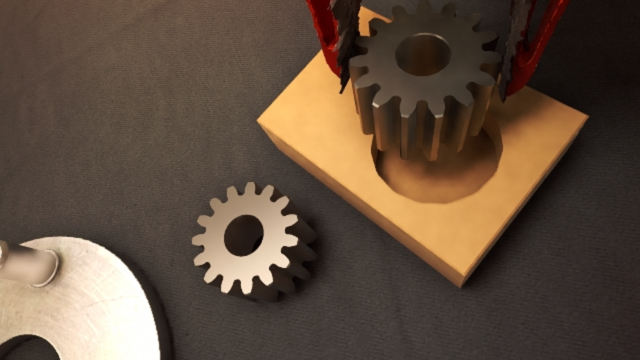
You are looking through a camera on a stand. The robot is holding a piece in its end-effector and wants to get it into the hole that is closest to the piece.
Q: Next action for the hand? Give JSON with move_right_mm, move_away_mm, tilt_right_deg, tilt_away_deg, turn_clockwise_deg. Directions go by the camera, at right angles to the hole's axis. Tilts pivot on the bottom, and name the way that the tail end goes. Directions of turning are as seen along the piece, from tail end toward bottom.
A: {"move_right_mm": 4.3, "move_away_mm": -9.9, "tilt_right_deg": -4, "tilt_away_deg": -3, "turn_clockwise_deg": 0}
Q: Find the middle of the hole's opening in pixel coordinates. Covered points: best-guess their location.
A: (434, 143)
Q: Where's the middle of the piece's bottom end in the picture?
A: (419, 106)
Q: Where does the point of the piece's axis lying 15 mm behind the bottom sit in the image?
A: (421, 78)
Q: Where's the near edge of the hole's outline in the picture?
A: (436, 204)
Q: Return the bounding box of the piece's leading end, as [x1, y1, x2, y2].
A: [357, 56, 486, 161]
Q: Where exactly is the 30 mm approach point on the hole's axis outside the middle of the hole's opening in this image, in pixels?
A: (433, 95)
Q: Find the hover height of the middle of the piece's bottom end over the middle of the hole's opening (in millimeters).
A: 9
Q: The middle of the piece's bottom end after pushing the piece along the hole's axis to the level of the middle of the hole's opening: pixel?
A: (420, 119)
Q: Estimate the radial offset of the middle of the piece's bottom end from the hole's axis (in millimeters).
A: 11
